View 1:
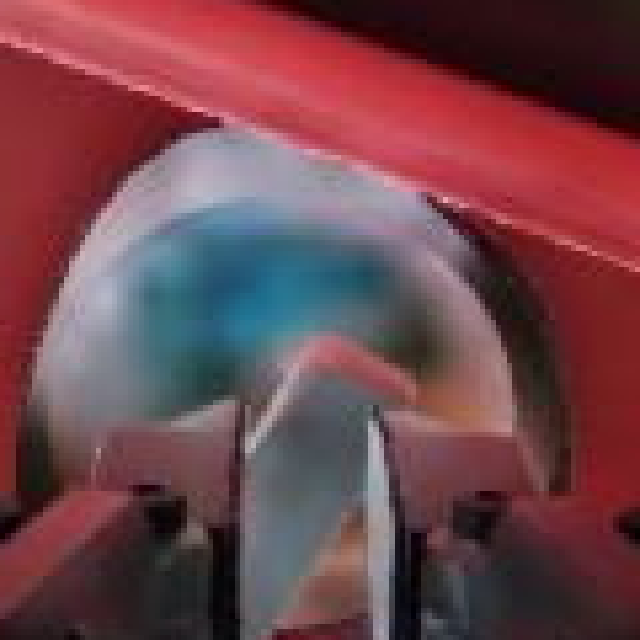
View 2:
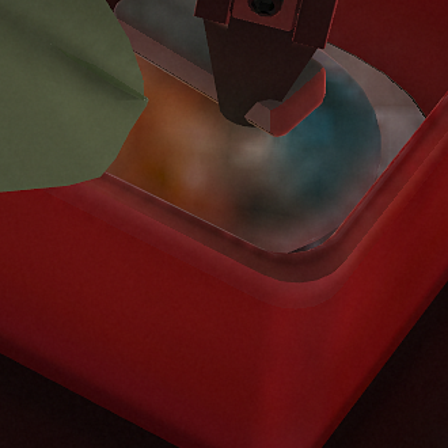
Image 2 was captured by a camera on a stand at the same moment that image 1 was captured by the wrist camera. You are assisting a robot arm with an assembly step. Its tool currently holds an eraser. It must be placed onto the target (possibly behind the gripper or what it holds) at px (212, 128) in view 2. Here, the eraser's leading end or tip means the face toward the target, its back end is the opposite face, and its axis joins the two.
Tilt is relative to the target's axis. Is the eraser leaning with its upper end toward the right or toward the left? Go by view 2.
Its upper end is leaning toward the left.
